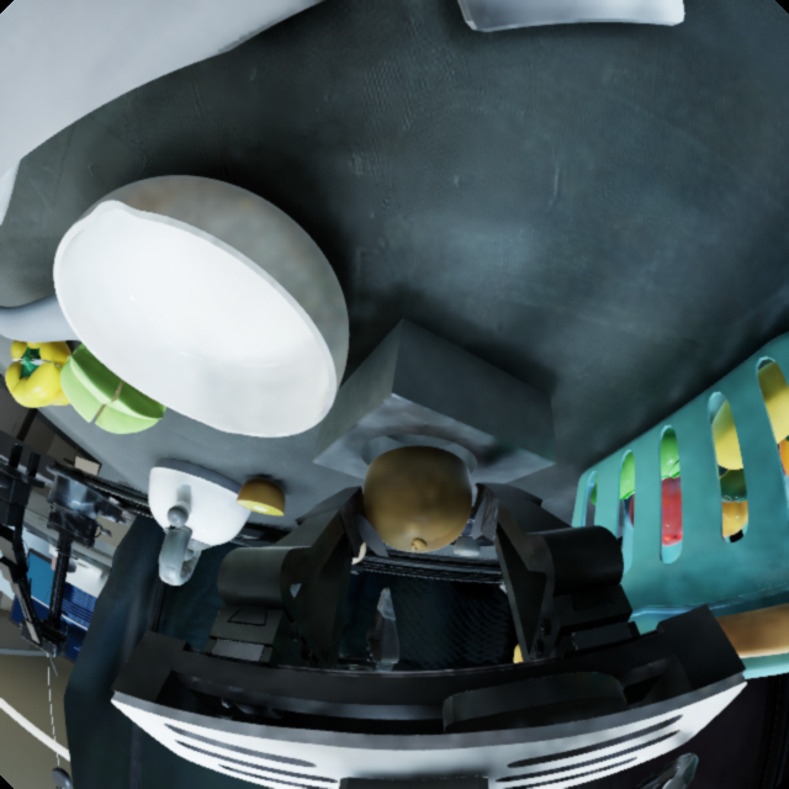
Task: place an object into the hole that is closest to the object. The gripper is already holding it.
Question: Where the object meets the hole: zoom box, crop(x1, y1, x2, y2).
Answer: crop(280, 360, 520, 600)
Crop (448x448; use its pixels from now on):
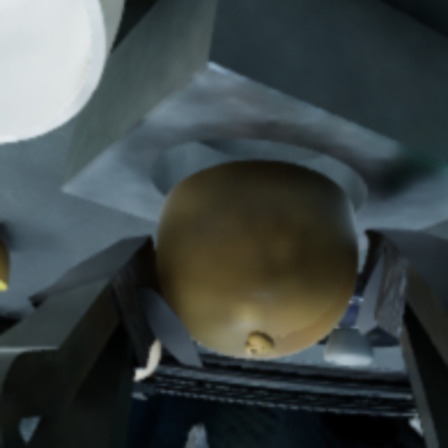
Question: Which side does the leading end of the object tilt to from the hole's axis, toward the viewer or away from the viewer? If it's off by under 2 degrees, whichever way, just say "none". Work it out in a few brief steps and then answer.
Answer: If it were straight, the object would be seen about 69° from end-on
It's seen about 53° from end-on
Its tail end leans 69 - 53 = 16° toward the viewer, so its leading end points away from the viewer
Answer: away
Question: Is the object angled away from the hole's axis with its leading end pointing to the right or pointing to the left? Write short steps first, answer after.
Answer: Leading end at [254, 222]
30 mm back along its center line: [259, 334]
If it were straight, that would be at [240, 346]
The difference has a component of 16.5 px to the right
At about 4.65 px/mm, that's 16.5 / 4.65 = 3.5 mm
Its tail end leans asin(3.5 / 30) = 7° that way, so its leading end points to the left
Answer: left
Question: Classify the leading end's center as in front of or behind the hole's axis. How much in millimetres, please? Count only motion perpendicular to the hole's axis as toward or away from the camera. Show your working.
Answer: Leading end at [254, 222], hole at [256, 189]
Gap along the axis ≈ 7.1 mm
Pushed straight in, it lands at [257, 194]
Its miss has a component of 4.6 px away from the viewer
Scale that way ≈ 1.63 px/mm
Offset = 4.6 / 1.63 = 2.8 mm
Answer: behind, 2.8 mm
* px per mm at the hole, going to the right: 4.2
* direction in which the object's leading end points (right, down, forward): [0.00, -0.64, 0.77]
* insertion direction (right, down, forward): [0.12, -0.83, 0.54]
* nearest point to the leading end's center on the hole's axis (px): [253, 217]
